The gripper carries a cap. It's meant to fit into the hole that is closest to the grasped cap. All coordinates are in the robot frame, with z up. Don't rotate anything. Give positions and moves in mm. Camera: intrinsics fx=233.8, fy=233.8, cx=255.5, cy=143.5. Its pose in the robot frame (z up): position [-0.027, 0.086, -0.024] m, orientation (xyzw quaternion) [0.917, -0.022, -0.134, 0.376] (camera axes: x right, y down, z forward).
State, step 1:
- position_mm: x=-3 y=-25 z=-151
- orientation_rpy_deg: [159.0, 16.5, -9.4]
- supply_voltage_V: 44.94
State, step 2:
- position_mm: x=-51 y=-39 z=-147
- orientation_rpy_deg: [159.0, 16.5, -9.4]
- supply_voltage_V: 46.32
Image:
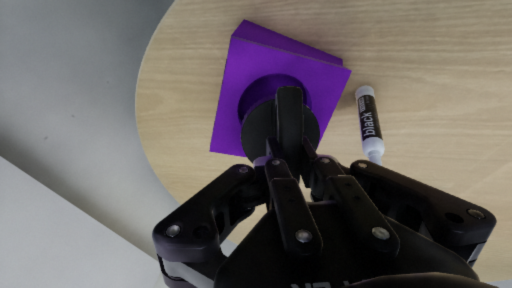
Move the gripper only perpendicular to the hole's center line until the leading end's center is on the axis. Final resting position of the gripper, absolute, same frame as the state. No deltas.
x=-50 y=-24 z=-151

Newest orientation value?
[159.0, 16.5, -9.4]

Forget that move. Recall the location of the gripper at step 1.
x=-3 y=-25 z=-151
